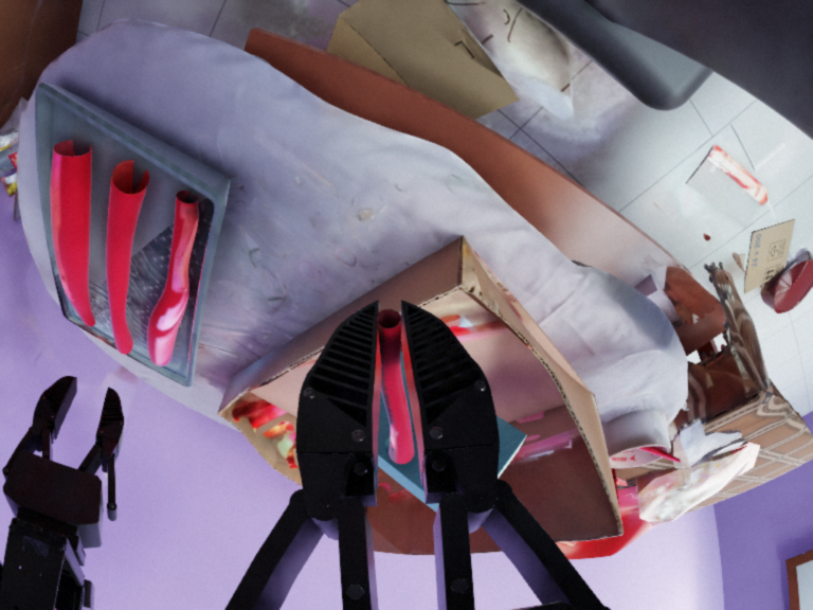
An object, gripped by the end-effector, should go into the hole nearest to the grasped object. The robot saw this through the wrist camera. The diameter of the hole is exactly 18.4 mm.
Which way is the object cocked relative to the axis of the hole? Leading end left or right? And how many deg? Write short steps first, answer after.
Leading end at [401, 452]
50 mm back along its center line: [397, 419]
If it were straight, that would be at [397, 419]
The difference has a component of 0.6 px right
At about 1.88 px/mm, that's 0.6 / 1.88 = 0.3 mm
Its tail end leans asin(0.3 / 50) = 0° that way
Answer: 0°
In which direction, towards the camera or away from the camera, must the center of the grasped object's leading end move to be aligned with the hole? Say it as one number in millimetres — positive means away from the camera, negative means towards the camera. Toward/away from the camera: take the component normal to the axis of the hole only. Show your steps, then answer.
Leading end at [401, 452], hole at [398, 445]
Gap along the axis ≈ 10.7 mm
Pushed straight in, it lands at [402, 458]
Its miss has a component of 12.9 px towards the camera
Scale that way ≈ 1.36 px/mm
Offset = 12.9 / 1.36 = 9.5 mm
Answer: 9.5
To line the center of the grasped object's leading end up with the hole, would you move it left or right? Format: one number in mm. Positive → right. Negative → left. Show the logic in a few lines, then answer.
Leading end at [401, 452], hole at [398, 445]
Gap along the axis ≈ 10.7 mm
Pushed straight in, it lands at [402, 458]
Its miss has a component of 2.2 px right
Scale that way ≈ 1.49 px/mm
Offset = 2.2 / 1.49 = 1.5 mm
Answer: -1.5
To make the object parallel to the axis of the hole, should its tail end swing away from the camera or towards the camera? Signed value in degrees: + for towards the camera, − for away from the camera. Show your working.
Leading end at [401, 452]
50 mm back along its center line: [397, 419]
If it were straight, that would be at [397, 419]
The difference has a component of 0.6 px towards the camera
At about 1.67 px/mm, that's 0.6 / 1.67 = 0.4 mm
Its tail end leans asin(0.4 / 50) = 0° that way
Answer: 0
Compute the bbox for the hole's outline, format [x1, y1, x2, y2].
[384, 433, 411, 458]
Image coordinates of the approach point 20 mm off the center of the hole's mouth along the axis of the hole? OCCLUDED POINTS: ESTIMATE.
[396, 434]
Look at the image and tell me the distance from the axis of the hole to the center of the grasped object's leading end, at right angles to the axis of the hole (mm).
9.6 mm
